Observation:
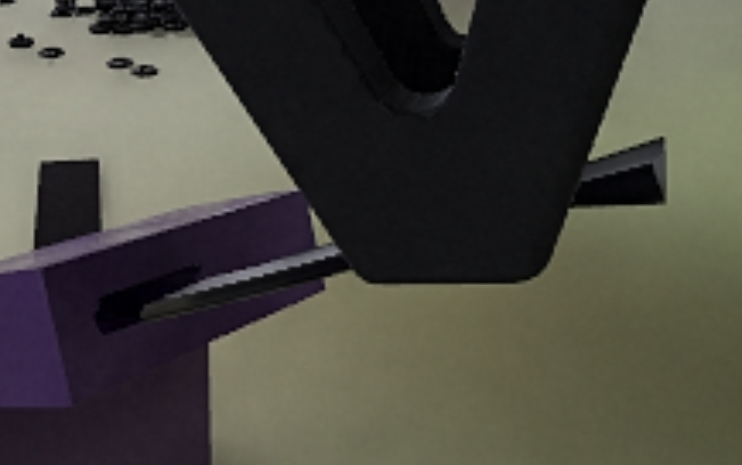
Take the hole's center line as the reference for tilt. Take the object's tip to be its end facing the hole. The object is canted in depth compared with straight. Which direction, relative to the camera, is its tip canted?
Toward the camera
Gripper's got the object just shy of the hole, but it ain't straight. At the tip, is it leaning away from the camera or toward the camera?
Toward
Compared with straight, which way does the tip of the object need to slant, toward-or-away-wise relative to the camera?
Away from the camera
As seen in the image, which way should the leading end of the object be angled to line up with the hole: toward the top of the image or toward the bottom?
top
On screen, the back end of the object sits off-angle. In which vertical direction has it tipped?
Up
